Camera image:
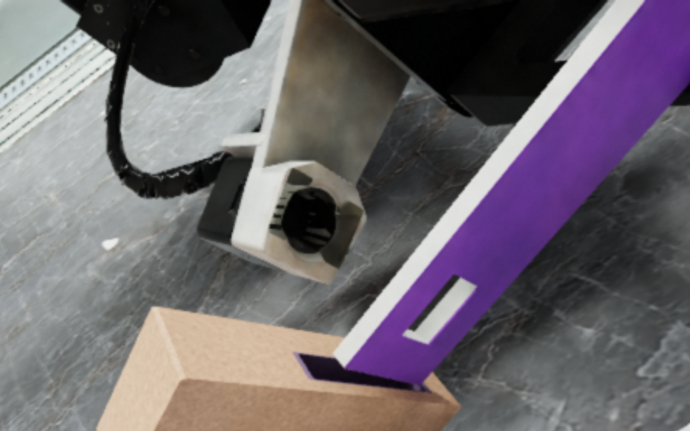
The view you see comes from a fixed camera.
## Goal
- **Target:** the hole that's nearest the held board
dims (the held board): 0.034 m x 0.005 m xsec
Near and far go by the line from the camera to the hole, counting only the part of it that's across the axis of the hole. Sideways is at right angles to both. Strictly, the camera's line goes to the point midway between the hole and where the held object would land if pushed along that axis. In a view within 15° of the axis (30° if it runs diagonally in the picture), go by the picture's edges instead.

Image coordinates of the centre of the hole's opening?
[365, 373]

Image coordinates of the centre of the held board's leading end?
[379, 371]

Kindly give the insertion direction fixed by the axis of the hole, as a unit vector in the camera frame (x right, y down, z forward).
[-0.42, 0.78, 0.47]

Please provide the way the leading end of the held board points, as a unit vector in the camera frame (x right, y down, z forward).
[-0.54, 0.77, 0.33]

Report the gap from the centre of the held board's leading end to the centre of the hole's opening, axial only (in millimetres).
3.5

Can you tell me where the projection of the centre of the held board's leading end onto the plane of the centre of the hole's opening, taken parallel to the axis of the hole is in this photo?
[371, 382]

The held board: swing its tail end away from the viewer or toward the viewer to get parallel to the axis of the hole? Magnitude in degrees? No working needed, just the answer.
9.8° toward

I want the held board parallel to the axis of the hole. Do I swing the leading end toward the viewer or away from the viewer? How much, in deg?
9.8° away

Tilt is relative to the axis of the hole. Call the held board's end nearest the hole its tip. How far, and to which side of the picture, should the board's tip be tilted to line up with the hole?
3.7° to the right

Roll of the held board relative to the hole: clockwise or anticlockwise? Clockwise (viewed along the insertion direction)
anticlockwise

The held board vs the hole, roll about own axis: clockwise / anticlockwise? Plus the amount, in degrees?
8.7° anticlockwise

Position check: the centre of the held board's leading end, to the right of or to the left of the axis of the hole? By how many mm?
2.2 mm right

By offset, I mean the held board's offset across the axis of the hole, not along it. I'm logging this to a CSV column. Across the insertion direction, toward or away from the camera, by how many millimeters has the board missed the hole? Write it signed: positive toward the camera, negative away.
2.2

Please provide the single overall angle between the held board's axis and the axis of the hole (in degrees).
10.5
